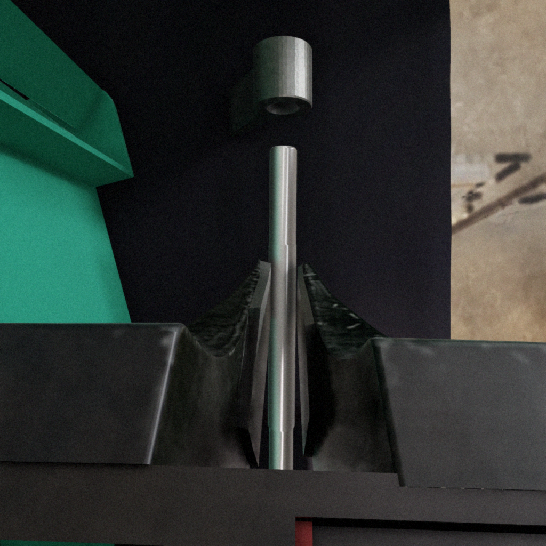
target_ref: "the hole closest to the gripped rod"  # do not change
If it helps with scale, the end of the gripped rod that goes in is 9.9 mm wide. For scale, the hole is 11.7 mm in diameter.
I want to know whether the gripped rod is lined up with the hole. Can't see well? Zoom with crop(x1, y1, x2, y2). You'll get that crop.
crop(190, 70, 390, 270)
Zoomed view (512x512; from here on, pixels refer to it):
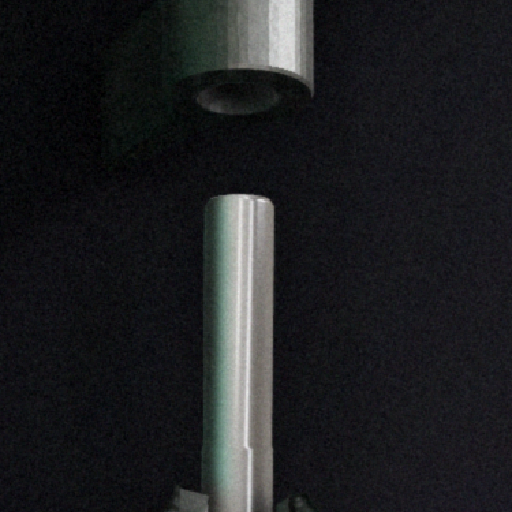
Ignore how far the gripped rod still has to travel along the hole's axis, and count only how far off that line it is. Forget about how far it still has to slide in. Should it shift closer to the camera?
No
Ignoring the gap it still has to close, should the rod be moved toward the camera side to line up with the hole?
No
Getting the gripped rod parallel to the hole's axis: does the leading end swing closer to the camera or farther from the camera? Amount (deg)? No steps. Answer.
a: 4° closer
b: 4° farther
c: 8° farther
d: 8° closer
b
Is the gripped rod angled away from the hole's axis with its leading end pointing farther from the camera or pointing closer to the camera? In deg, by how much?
closer, 4°
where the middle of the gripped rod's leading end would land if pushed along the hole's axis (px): x=239, y=89
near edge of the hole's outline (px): x=237, y=82
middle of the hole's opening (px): x=237, y=99
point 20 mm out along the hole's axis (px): x=238, y=237
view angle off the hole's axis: 69°
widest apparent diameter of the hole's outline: 80 px
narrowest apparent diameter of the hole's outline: 31 px
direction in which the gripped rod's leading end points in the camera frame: [0.01, -1.00, -0.09]
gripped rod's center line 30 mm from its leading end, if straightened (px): x=240, y=412
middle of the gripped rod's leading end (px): x=239, y=200
